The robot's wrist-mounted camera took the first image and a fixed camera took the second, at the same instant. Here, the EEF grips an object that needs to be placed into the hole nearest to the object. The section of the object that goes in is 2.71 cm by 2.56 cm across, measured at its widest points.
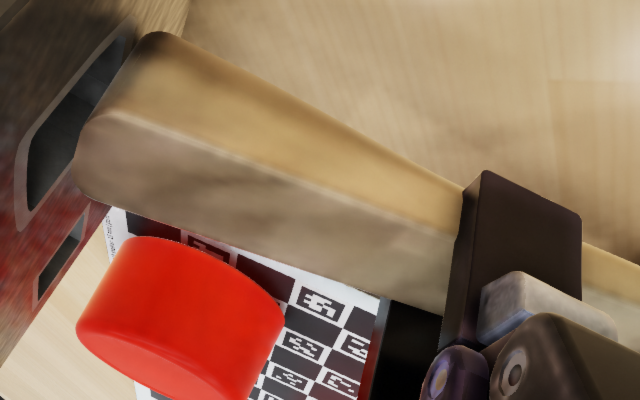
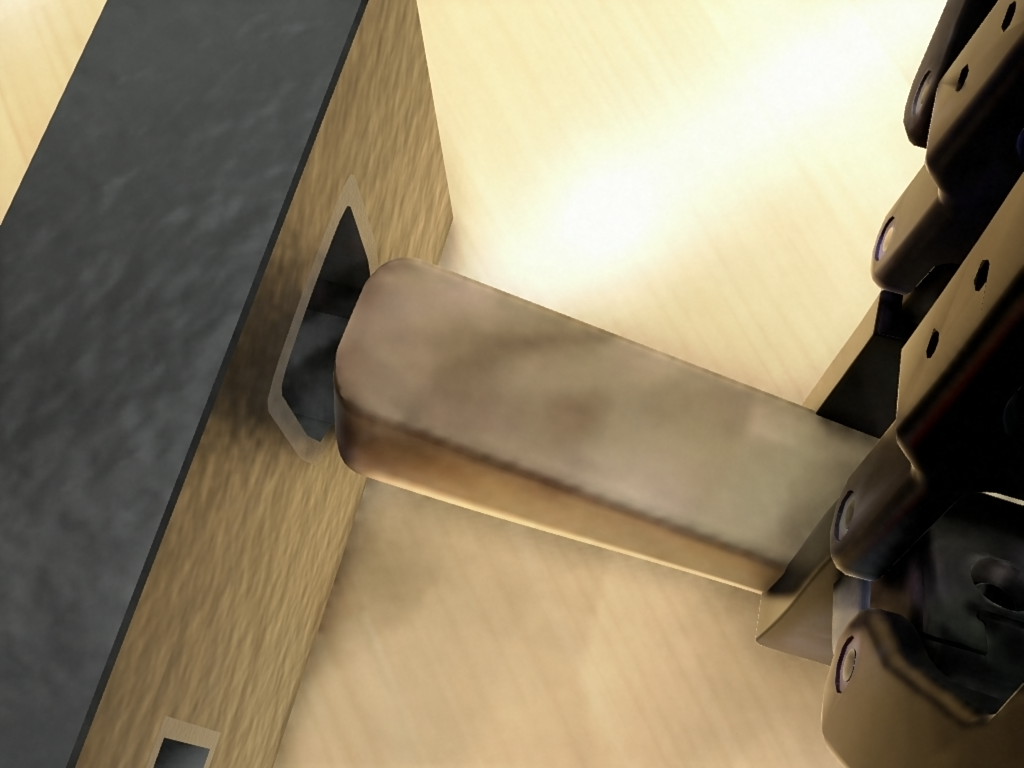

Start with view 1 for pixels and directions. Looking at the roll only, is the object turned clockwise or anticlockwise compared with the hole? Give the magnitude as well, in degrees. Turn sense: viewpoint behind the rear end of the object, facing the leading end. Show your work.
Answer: Across its leading end, its midline runs from [68, 148] to [136, 54]
Matched to the hole, that would run from [67, 155] to [138, 47]
So it's rolled about 10° clockwise
Final answer: clockwise, 10°

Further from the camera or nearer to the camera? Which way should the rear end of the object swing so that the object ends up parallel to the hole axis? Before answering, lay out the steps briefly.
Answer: If it were straight, the object would be seen about 78° from end-on
It's seen about 80° from end-on
Its rear end leans 80 - 78 = 2° further from the camera, so its leading end points nearer to the camera
Final answer: nearer

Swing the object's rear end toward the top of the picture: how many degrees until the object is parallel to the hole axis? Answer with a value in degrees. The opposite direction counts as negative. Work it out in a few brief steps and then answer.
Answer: Leading end at [104, 98]
50 mm back along its center line: [354, 226]
If it were straight, that would be at [350, 239]
The difference has a component of 13.5 px toward the top of the picture
At about 5.46 px/mm, that's 13.5 / 5.46 = 2.5 mm
Its rear end leans asin(2.5 / 50) = 3° that way, so its leading end points toward the bottom of the picture
Final answer: -3

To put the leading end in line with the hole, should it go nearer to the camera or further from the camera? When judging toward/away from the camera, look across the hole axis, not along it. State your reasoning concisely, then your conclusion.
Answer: View 1: leading end at [104, 98], hole at [76, 121]
View 2: leading end at [347, 362], hole at [333, 334]
Let g be the gap along the axis, d the offset away from view 1's camera, and s the offset downward in view 1
s ≈ -5.8 mm
In view 1 it looks 2.0 mm out along the axis: 0.97 g + 0.23 d + 0.01 s = 2.0
In view 2 it looks 3.4 mm across the axis (down is positive): 0.99 d + 0.17 s = 3.4
Solving: g = 1.1 mm, d = 4.4 mm
Final answer: nearer

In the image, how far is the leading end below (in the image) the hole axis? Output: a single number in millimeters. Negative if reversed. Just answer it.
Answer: -5.8

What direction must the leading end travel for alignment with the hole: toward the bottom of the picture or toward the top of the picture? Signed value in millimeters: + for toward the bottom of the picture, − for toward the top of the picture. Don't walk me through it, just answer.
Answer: 5.8
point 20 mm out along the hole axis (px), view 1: [181, 180]
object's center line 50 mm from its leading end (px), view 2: [692, 461]
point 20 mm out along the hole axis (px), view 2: [475, 368]
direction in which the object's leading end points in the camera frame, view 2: [-0.96, -0.27, 0.07]
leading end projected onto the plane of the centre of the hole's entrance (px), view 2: [340, 360]
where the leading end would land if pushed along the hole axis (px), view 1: [99, 95]

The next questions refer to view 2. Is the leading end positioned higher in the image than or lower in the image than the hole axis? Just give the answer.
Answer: lower

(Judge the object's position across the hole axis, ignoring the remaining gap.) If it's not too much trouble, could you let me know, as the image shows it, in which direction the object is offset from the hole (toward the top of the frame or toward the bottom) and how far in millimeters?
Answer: Toward the bottom of the frame, 3.3 mm
